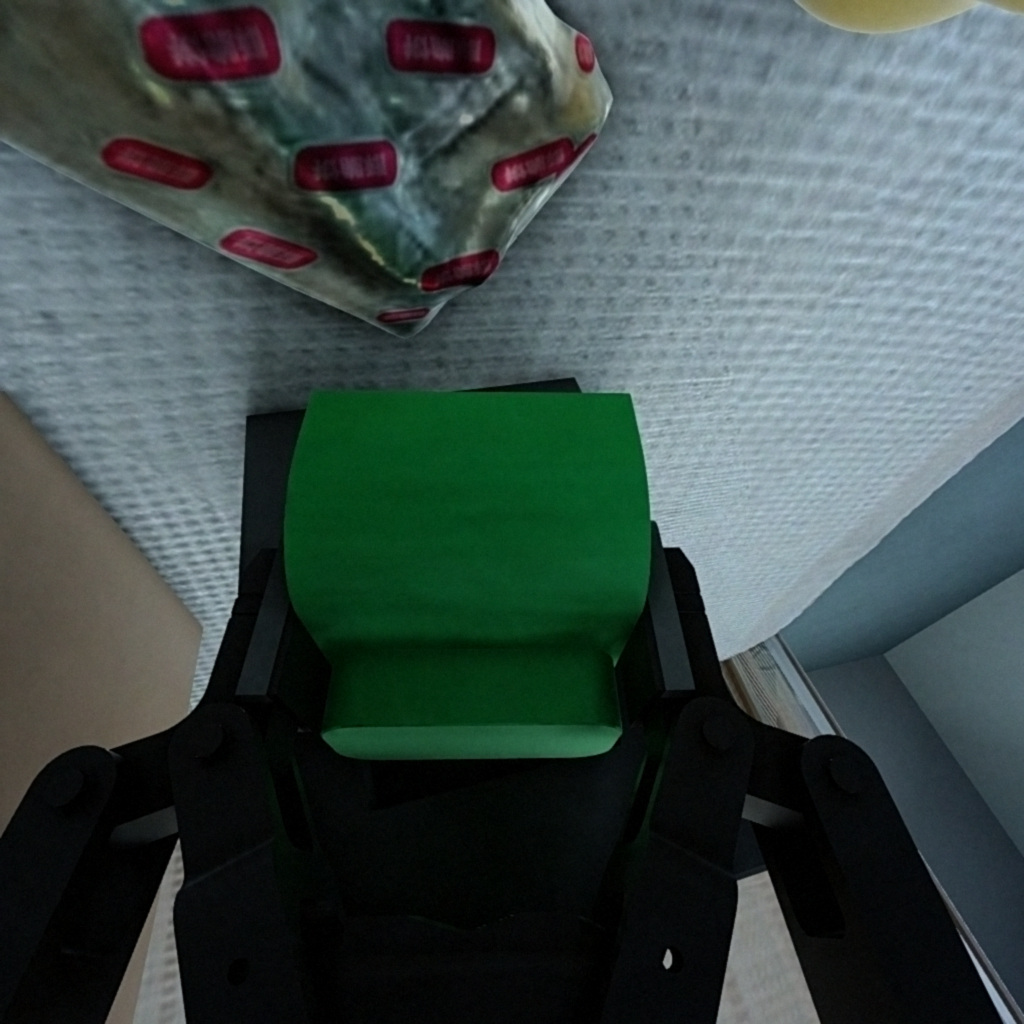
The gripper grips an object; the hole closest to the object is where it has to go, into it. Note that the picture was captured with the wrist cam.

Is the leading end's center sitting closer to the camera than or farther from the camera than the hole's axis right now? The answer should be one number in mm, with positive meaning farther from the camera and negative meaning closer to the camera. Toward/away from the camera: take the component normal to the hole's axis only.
3.2
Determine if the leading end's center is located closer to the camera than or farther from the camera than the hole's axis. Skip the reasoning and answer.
Farther
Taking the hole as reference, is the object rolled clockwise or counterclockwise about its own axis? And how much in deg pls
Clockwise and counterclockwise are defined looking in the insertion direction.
13° clockwise
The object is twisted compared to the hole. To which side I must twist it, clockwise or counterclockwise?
Counterclockwise
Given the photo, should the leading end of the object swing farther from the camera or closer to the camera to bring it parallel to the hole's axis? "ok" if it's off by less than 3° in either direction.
ok
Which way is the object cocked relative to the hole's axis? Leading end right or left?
Right
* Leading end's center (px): (477, 648)
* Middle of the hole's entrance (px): (477, 667)
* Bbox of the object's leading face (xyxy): [351, 559, 599, 760]
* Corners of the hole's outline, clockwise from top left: (346, 600), (559, 559), (625, 743), (364, 813)
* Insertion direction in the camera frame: [-0.06, 0.60, 0.79]
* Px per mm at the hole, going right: 3.8
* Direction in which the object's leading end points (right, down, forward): [-0.03, 0.59, 0.81]
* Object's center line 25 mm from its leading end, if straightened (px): (479, 602)
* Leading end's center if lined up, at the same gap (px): (477, 659)
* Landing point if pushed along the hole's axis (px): (477, 655)
